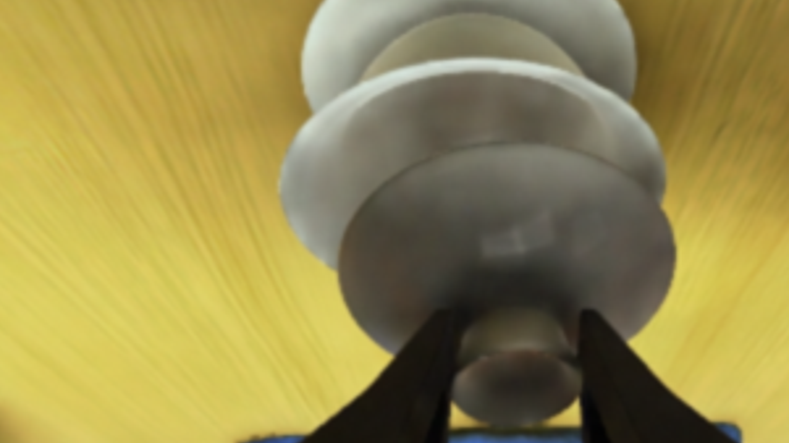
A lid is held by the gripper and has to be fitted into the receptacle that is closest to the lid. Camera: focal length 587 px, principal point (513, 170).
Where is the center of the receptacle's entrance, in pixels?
(477, 210)

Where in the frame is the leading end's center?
(508, 276)

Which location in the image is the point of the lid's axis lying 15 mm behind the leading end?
(512, 330)

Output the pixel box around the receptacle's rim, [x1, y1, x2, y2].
[295, 72, 652, 299]

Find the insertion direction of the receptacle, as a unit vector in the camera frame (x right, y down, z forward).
[-0.08, -0.74, 0.67]

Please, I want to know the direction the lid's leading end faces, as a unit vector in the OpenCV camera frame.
[-0.06, -0.59, 0.80]

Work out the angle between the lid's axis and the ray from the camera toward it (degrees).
47

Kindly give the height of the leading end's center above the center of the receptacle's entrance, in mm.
14.5

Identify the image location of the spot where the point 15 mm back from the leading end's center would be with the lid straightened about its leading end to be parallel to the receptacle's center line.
(513, 338)

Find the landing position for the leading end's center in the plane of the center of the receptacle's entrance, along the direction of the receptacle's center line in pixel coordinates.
(504, 224)

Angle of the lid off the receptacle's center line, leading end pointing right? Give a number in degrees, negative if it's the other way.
1

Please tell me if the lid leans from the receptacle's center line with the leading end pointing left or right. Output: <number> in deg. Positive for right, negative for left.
1

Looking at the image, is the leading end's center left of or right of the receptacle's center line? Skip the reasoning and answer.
right

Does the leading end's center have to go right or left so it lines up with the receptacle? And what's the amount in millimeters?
6.3 mm left

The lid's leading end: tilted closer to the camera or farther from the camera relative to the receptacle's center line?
farther

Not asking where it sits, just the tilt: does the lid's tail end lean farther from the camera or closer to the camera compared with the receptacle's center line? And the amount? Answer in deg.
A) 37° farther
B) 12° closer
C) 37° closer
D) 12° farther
B

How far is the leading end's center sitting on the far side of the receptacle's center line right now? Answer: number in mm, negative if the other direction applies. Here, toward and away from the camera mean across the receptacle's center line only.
5.9

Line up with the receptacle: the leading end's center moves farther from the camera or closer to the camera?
closer
